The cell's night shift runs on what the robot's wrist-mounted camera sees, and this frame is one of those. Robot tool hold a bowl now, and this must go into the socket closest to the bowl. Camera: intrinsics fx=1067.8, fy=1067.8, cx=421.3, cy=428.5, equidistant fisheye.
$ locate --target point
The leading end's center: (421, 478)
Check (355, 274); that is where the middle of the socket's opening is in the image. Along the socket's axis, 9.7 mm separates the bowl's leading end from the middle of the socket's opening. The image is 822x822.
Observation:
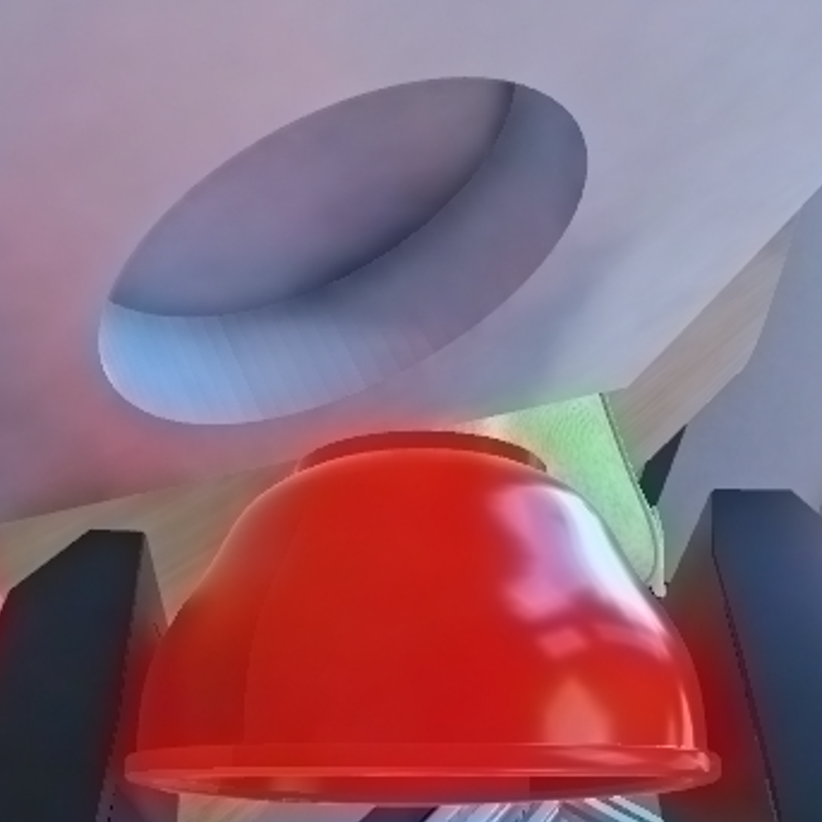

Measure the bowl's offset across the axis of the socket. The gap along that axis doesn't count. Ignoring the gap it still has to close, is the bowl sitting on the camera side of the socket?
No

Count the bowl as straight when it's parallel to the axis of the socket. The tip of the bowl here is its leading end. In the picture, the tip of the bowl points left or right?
right

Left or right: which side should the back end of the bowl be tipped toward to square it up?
Right
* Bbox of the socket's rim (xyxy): [98, 77, 586, 424]
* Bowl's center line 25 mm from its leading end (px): (421, 771)
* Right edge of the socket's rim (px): (587, 158)
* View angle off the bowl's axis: 70°
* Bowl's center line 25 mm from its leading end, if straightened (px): (555, 739)
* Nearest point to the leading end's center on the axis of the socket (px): (413, 383)
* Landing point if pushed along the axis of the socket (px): (373, 386)
